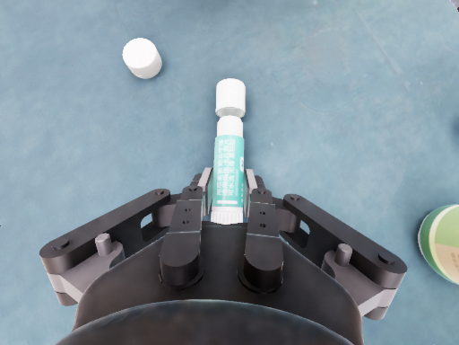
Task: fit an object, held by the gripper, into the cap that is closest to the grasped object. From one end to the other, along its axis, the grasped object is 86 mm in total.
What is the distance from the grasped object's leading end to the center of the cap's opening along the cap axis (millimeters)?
7

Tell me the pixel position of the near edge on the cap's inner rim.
[230, 107]

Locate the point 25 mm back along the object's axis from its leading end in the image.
[229, 149]

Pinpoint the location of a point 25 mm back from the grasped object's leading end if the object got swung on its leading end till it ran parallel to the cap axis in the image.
[229, 149]

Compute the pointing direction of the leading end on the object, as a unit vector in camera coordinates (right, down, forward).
[0.03, -0.98, 0.18]

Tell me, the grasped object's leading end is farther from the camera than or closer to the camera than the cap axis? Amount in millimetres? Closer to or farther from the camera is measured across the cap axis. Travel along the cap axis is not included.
3 mm closer

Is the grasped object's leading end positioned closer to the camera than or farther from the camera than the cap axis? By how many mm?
3 mm closer

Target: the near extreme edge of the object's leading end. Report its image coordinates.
[230, 115]

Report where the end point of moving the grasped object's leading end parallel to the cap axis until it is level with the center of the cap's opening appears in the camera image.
[230, 112]

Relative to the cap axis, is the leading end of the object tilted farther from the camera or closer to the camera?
farther

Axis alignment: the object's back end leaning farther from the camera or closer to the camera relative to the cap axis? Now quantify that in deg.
2° closer

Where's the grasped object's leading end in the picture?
[230, 120]

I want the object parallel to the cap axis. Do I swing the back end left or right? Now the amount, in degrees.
1° right

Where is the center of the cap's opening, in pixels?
[230, 113]

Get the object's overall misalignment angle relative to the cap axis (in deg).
2
